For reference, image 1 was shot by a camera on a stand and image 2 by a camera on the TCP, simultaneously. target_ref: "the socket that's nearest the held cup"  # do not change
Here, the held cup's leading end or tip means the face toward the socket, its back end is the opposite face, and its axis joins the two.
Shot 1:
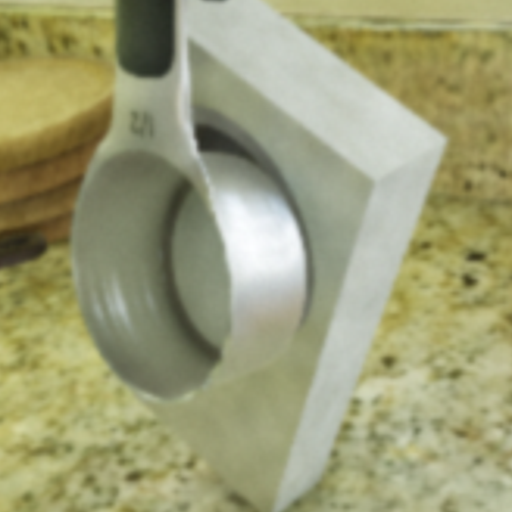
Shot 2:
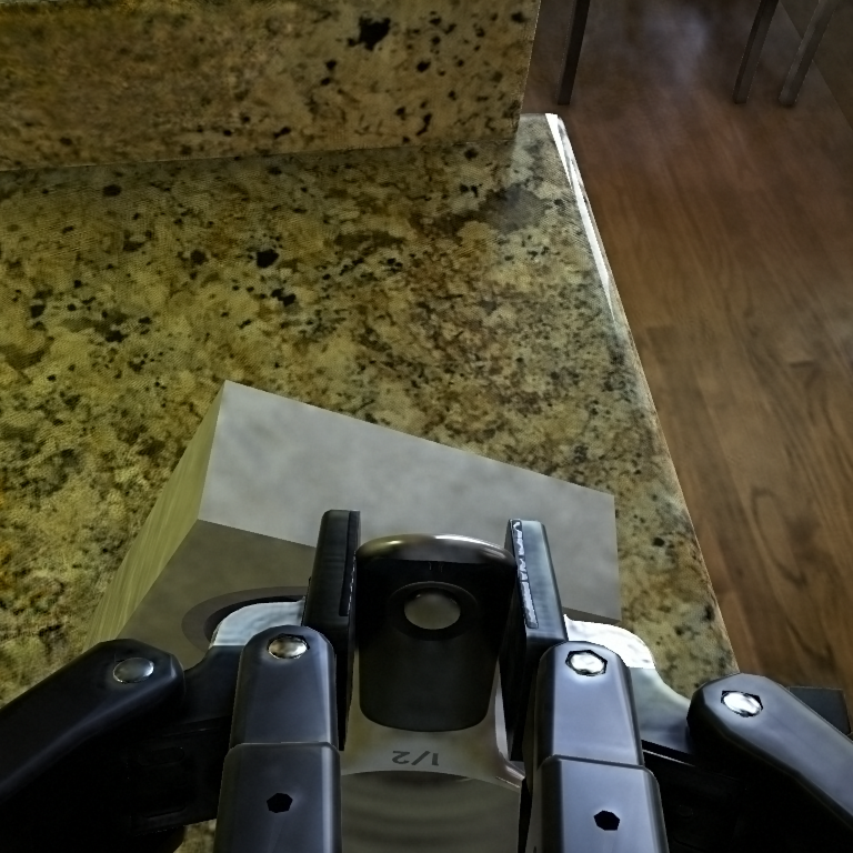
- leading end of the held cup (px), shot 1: [231, 267]
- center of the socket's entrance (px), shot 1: [223, 233]
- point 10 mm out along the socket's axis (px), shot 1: [201, 245]
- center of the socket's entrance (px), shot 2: [339, 644]
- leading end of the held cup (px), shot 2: [417, 713]
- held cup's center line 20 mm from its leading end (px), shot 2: [413, 788]
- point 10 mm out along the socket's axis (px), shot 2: [336, 682]
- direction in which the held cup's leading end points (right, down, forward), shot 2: [0.03, -0.65, 0.76]
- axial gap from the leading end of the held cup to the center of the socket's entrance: 17 mm
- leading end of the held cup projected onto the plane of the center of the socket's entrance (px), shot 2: [420, 649]
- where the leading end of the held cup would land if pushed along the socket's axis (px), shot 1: [268, 245]
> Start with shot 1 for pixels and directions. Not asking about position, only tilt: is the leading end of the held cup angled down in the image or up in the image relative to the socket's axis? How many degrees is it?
15° down
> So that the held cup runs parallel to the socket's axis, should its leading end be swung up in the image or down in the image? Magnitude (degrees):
15° up
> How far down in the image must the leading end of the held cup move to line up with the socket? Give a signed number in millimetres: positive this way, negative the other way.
-10
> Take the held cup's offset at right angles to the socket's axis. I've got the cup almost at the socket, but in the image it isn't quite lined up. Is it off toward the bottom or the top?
bottom
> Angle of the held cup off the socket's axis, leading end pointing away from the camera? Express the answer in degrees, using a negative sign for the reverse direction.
10
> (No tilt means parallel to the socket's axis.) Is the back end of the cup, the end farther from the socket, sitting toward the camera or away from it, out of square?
Toward the camera
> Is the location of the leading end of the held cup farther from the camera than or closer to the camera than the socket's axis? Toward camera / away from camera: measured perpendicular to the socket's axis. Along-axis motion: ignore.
closer
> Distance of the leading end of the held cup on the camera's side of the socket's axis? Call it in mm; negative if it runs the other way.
19
